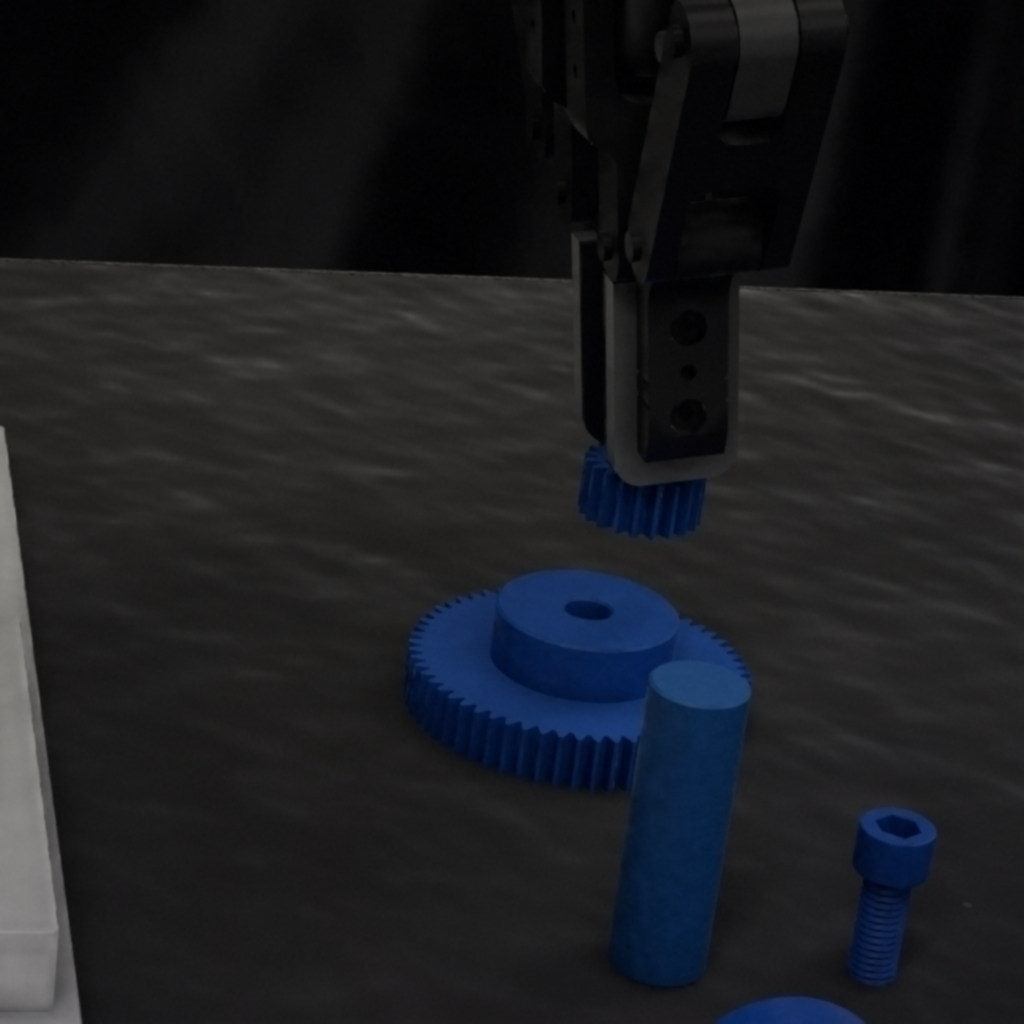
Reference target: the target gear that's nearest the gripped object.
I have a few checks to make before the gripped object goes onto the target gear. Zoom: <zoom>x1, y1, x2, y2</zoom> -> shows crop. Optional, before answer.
<zoom>410, 400, 840, 830</zoom>
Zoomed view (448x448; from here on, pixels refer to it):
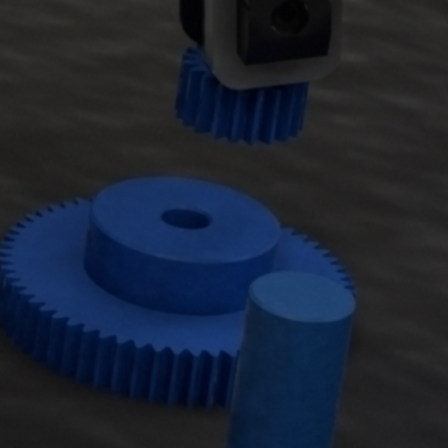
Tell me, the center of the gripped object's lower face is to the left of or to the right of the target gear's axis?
right
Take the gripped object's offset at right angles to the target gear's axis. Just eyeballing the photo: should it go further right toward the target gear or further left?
It should go further left.
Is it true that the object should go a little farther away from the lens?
No
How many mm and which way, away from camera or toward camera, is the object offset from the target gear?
5.4 mm away from the camera.
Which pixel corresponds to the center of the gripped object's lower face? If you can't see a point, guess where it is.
(238, 119)
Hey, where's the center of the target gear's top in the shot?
(185, 217)
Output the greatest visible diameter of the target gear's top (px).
193 px
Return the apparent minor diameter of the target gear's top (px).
81 px
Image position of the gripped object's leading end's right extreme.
(301, 128)
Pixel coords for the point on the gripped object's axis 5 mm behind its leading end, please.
(242, 92)
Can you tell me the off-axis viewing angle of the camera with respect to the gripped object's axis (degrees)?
68 deg
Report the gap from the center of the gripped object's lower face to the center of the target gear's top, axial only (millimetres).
16.9 mm
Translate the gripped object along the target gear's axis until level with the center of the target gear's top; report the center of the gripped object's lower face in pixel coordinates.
(224, 209)
